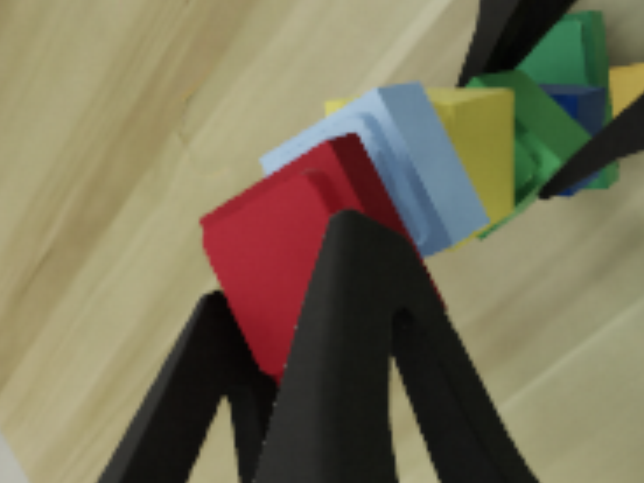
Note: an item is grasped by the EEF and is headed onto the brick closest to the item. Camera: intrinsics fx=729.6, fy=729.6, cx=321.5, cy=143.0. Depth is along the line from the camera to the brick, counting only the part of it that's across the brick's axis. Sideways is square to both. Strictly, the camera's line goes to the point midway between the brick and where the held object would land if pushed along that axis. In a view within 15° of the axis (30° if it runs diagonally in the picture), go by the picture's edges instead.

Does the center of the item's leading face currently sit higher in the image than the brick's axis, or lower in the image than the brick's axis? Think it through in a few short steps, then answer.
Leading end at [332, 253], brick at [335, 204]
Gap along the axis ≈ 10.3 mm
Pushed straight on, it lands at [362, 239]
Its miss has a component of 43.2 px toward the bottom of the picture
Scale that way ≈ 5.46 px/mm
Offset = 43.2 / 5.46 = 7.9 mm
Answer: lower
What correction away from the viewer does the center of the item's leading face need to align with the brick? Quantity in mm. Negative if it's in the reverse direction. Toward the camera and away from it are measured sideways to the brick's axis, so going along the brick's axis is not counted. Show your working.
Leading end at [332, 253], brick at [335, 204]
Gap along the axis ≈ 10.3 mm
Pushed straight on, it lands at [362, 239]
Its miss has a component of 11.7 px toward the viewer
Scale that way ≈ 4.47 px/mm
Offset = 11.7 / 4.47 = 2.6 mm
Answer: +2.6
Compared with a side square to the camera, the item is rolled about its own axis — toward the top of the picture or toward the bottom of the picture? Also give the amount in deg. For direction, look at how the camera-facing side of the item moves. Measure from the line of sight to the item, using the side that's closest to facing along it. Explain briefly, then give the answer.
Across its leading end, its midline runs from [291, 171] to [374, 339]
Square to the camera, that would run from [291, 171] to [374, 339]
So it's rolled about 0°
Answer: 0°
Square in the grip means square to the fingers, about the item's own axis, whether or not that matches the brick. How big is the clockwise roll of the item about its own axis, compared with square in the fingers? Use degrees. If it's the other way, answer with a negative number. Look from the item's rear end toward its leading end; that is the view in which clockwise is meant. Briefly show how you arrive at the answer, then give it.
Across its leading end, its midline runs from [291, 171] to [374, 339]
Square in the fingers, that would run from [291, 170] to [373, 339]
So it's rolled about 1° anticlockwise
Answer: -1
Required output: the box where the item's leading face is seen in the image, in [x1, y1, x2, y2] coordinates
[232, 129, 451, 365]
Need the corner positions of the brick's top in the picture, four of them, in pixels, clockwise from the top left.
[257, 168], [358, 107], [424, 244], [314, 293]
